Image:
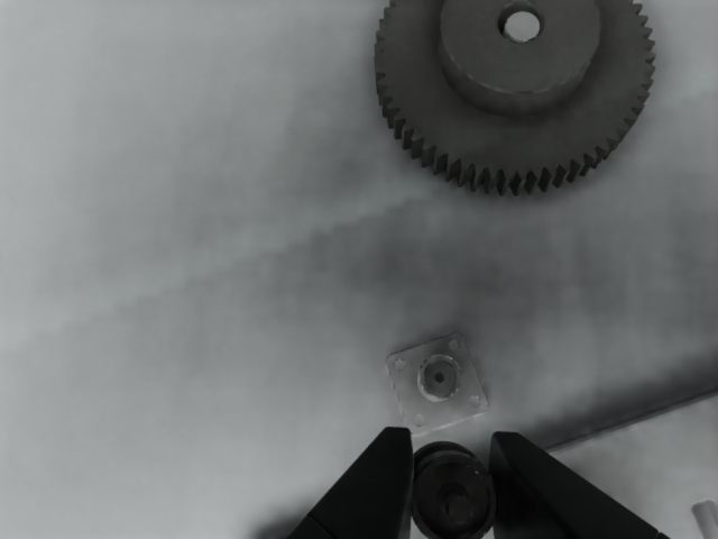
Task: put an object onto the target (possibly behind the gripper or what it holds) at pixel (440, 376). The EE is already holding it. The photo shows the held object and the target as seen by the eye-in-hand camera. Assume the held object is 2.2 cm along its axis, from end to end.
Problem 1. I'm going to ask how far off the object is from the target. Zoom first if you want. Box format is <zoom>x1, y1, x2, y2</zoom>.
<zoom>280, 269, 550, 539</zoom>
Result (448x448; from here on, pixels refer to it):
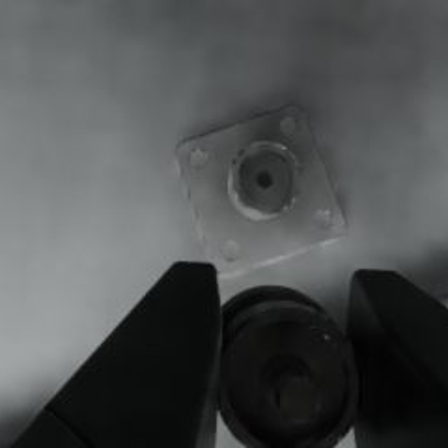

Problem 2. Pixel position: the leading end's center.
(271, 357)

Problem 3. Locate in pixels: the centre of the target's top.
(265, 177)

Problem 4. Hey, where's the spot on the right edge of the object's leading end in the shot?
(342, 357)

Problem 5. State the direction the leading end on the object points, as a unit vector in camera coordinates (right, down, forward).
[0.03, 0.16, 0.99]

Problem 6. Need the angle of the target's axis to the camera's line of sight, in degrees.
6.0°

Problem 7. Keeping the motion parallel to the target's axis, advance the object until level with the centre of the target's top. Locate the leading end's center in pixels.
(268, 353)

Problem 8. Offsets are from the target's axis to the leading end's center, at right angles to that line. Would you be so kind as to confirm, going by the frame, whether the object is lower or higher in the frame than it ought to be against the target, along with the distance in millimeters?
Lower, 19.2 mm

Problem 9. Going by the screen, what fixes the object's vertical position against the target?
Bring it higher

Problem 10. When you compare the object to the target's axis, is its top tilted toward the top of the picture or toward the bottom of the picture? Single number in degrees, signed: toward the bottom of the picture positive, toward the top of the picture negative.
5.4

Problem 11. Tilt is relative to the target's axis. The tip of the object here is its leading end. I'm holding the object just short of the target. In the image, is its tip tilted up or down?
Up
